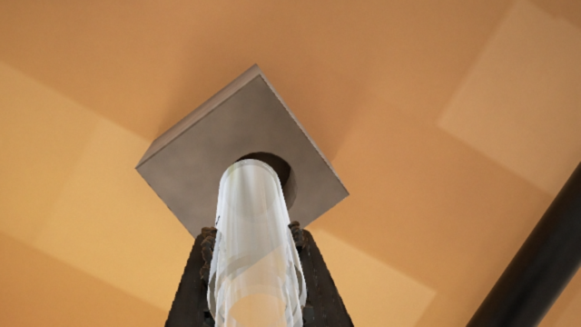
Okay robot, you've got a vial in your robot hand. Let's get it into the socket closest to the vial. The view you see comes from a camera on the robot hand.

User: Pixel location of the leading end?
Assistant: (249, 187)

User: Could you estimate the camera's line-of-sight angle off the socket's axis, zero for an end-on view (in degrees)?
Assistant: 16

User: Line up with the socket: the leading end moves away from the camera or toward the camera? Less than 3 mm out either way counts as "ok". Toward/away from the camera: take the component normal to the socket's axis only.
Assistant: ok

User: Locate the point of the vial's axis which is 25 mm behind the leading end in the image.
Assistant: (251, 216)

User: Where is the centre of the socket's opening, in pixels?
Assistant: (260, 188)

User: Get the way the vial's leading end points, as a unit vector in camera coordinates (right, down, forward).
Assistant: [-0.08, -0.23, 0.97]

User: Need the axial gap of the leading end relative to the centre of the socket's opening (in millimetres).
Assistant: 0

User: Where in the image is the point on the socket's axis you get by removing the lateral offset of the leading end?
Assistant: (260, 188)

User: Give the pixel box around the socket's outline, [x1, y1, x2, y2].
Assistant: [222, 151, 297, 223]

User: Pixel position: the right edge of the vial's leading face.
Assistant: (280, 184)

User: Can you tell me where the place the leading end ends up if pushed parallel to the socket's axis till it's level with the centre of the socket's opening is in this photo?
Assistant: (249, 187)

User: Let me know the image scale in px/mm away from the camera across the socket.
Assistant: 3.4

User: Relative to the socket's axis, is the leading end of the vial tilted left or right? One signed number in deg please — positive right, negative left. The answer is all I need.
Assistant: 0

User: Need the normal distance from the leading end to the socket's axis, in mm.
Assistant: 3
